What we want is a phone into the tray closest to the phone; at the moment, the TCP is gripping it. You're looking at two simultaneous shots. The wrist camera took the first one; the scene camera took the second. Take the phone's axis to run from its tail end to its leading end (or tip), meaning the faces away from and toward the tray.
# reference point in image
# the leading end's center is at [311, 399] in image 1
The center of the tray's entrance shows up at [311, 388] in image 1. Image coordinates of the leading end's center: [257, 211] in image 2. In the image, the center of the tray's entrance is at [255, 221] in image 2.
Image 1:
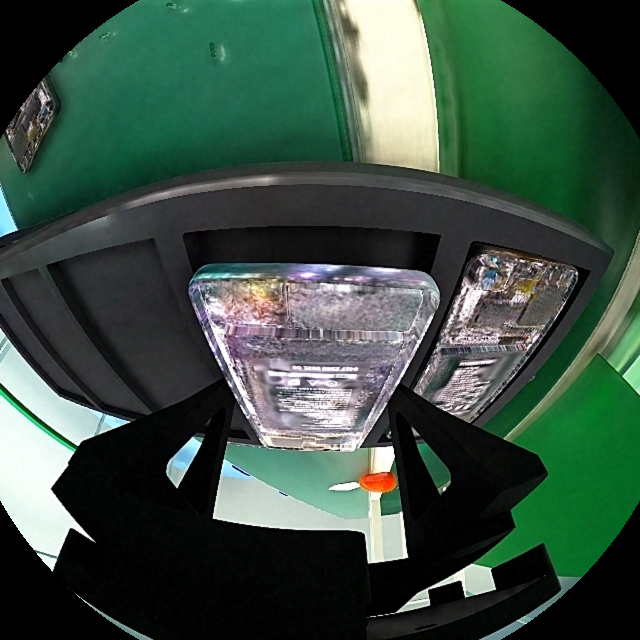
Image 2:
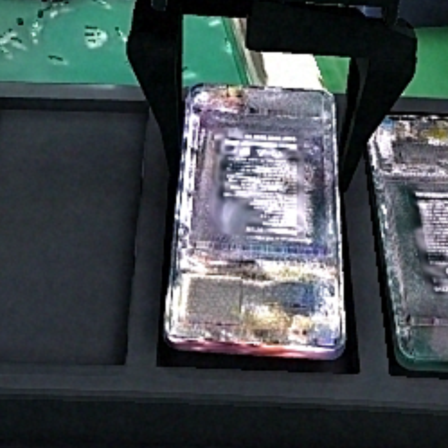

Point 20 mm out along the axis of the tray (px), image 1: [310, 422]
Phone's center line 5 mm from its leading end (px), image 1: [311, 407]
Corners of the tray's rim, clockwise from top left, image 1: [182, 231], [439, 232], [363, 442], [263, 440]
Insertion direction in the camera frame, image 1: [0.01, -0.68, 0.74]
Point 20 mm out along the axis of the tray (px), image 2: [258, 189]
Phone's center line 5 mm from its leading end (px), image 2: [258, 203]
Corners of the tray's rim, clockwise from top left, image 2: [173, 102], [334, 110], [362, 376], [153, 366]
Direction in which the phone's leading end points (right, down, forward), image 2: [-0.03, 0.73, 0.68]
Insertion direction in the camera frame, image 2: [-0.04, 0.77, 0.64]
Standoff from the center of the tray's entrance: 7 mm
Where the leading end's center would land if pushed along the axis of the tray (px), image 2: [256, 221]
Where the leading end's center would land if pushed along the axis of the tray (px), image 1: [311, 388]

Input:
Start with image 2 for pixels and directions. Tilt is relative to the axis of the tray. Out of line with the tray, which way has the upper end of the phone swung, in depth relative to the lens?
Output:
Toward the lens

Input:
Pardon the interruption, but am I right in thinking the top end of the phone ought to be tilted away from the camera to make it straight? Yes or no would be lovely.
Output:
Yes

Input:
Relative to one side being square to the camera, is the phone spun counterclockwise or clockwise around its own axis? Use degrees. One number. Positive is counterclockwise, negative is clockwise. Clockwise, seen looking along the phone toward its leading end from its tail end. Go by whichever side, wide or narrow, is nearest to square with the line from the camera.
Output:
+3

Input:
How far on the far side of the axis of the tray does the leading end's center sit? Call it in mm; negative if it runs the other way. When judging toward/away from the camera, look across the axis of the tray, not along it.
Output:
0

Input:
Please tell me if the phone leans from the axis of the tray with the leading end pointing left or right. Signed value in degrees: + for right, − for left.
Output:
0

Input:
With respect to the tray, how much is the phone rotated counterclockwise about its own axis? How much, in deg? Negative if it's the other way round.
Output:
-1

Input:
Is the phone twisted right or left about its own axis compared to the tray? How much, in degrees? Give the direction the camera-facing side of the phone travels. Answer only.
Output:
1° left
